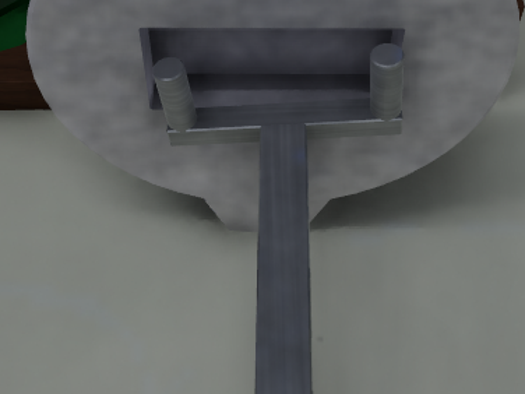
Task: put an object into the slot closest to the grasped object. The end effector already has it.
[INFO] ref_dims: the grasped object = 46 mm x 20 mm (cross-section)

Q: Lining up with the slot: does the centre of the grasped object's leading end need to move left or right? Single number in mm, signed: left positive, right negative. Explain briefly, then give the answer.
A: Leading end at [280, 85], slot at [270, 71]
Gap along the axis ≈ 3.6 mm
Pushed straight in, it lands at [280, 71]
Its miss has a component of 9.9 px right
Scale that way ≈ 5.11 px/mm
Offset = 9.9 / 5.11 = 1.9 mm
Answer: 1.9

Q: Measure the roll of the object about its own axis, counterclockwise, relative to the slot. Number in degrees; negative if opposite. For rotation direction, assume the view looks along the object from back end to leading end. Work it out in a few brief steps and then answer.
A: Across its leading end, its midline runs from [163, 92] to [401, 78]
Matched to the slot, that would run from [162, 83] to [400, 87]
So it's rolled about 6° counterclockwise
Answer: 6

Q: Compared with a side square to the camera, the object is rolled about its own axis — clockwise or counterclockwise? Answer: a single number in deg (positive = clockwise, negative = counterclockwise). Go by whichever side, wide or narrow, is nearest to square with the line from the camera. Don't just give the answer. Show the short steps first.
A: Across its leading end, its midline runs from [163, 92] to [401, 78]
Square to the camera, that would run from [162, 85] to [400, 84]
So it's rolled about 5° counterclockwise
Answer: -5

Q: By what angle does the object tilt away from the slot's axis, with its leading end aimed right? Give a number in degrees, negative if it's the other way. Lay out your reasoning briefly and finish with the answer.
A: Leading end at [280, 85]
50 mm back along its center line: [280, 322]
If it were straight, that would be at [285, 321]
The difference has a component of 4.7 px left
At about 6.34 px/mm, that's 4.7 / 6.34 = 0.7 mm
Its back end leans asin(0.7 / 50) = 1° that way, so its leading end points right
Answer: 1

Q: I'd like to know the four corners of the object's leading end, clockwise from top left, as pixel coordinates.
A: [153, 57], [402, 41], [399, 111], [173, 124]

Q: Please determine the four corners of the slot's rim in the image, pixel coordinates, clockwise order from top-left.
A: [138, 27], [405, 28], [389, 110], [150, 109]

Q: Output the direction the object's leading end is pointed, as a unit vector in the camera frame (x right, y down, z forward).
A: [0.03, -0.80, 0.60]

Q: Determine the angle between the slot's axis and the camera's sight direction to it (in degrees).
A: 47°
